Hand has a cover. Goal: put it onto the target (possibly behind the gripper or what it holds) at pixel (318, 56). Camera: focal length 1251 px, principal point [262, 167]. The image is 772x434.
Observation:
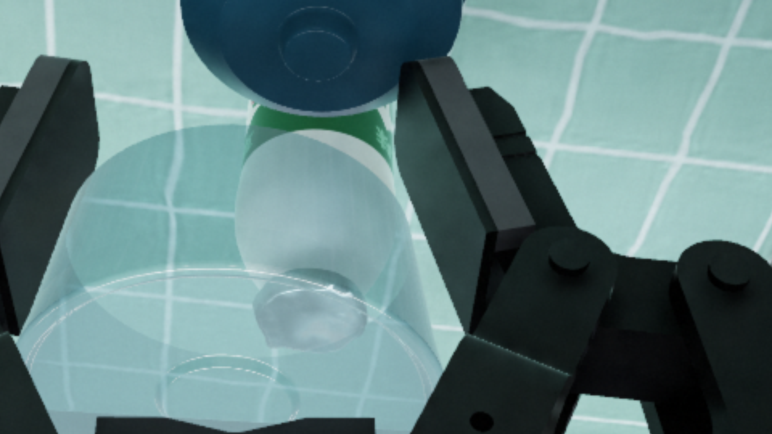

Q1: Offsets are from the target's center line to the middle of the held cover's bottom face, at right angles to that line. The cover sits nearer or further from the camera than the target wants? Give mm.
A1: Further, 13.3 mm.
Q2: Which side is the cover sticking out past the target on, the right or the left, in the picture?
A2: left
